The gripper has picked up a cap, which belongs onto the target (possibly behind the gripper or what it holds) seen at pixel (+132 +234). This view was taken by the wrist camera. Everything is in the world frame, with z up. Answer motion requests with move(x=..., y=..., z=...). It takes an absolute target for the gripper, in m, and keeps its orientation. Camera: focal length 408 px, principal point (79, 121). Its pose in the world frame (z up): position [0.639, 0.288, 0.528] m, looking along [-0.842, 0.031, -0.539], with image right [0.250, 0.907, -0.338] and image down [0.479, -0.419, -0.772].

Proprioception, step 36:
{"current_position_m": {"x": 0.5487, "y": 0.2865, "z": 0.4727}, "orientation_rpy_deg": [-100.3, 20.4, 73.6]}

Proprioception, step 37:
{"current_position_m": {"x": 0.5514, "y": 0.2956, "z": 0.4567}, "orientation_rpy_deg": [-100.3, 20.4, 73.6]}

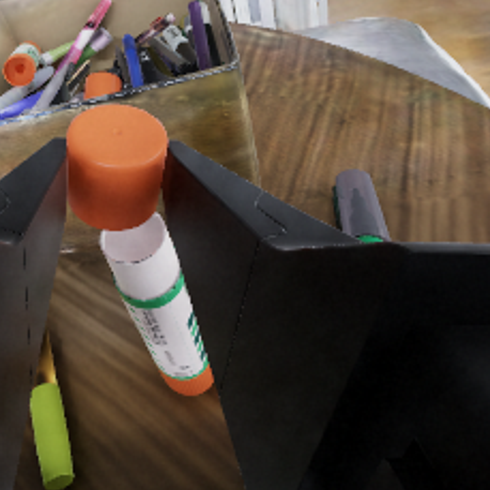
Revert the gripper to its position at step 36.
move(x=0.5487, y=0.2865, z=0.4727)
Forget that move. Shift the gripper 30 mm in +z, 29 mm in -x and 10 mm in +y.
move(x=0.5224, y=0.3056, z=0.4867)
